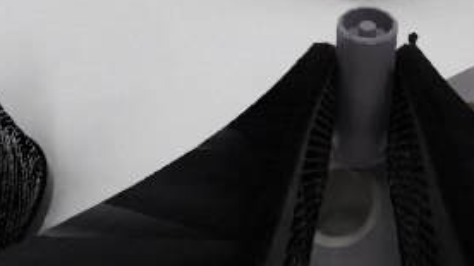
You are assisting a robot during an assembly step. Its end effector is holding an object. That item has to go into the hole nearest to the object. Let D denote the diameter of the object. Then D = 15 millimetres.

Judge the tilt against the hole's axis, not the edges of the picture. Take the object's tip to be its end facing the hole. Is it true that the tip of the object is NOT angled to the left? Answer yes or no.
no
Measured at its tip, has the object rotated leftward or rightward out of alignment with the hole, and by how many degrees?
Leftward, 6°
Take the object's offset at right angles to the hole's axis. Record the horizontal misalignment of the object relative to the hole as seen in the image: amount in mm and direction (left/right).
6.6 mm right
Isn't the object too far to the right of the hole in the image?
Yes
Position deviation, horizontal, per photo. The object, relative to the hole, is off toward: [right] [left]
Right
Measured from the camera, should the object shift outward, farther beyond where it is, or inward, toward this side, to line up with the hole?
Inward
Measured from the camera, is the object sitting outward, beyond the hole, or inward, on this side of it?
Outward
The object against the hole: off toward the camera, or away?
away
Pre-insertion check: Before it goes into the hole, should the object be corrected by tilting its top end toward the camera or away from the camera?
Its top end should be tilted 3° toward the camera.
